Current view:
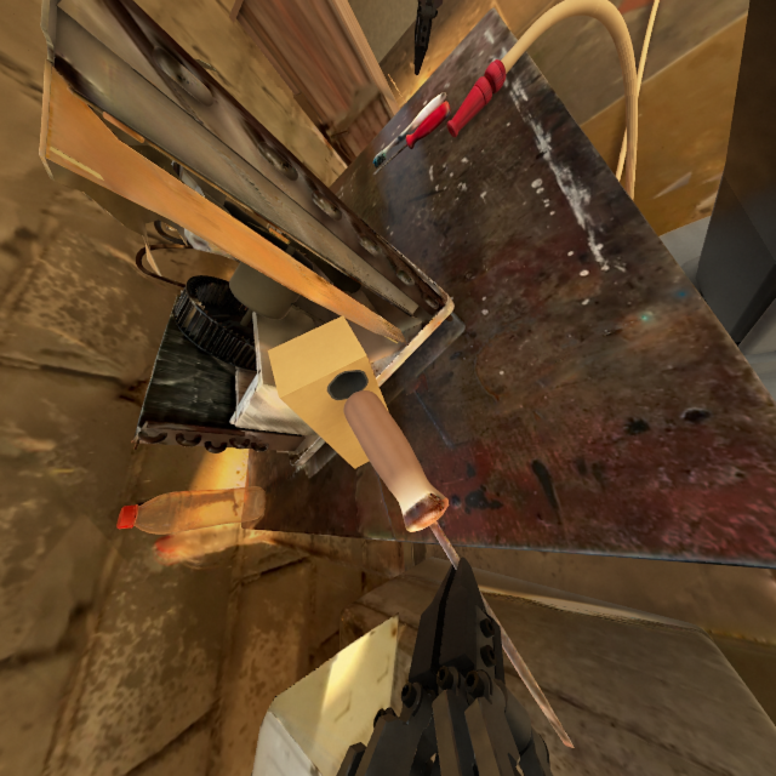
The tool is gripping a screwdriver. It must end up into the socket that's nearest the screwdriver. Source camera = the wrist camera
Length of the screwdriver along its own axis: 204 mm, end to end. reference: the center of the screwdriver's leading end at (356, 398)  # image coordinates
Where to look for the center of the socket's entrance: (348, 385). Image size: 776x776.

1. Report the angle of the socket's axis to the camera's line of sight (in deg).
51
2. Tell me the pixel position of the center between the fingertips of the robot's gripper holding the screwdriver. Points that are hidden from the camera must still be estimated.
(459, 558)
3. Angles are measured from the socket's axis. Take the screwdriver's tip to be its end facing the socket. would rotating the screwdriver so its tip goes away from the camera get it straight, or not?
yes
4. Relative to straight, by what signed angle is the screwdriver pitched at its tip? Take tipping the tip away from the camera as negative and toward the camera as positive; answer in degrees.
+6°
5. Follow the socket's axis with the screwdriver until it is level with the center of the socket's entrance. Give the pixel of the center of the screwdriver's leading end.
(349, 384)
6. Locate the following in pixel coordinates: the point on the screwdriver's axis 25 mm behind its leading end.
(371, 422)
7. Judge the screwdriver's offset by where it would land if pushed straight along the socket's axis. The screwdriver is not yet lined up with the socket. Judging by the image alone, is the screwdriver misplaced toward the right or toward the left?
Toward the right
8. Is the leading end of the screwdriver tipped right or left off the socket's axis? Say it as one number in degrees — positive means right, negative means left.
-5
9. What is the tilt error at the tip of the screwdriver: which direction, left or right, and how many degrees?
Left, 5°
